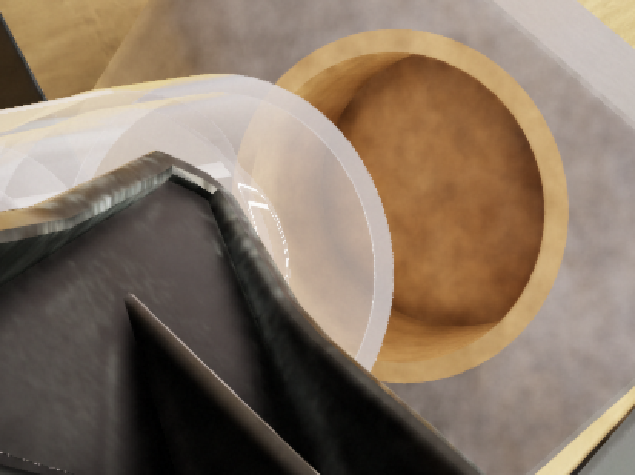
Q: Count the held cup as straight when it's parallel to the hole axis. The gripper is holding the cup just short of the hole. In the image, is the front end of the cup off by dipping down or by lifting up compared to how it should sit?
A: down
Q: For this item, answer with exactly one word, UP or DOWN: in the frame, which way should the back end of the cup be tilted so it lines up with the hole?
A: DOWN
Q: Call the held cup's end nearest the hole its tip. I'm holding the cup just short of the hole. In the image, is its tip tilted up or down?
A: Down
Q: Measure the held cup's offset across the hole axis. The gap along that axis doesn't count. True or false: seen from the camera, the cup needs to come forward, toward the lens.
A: True
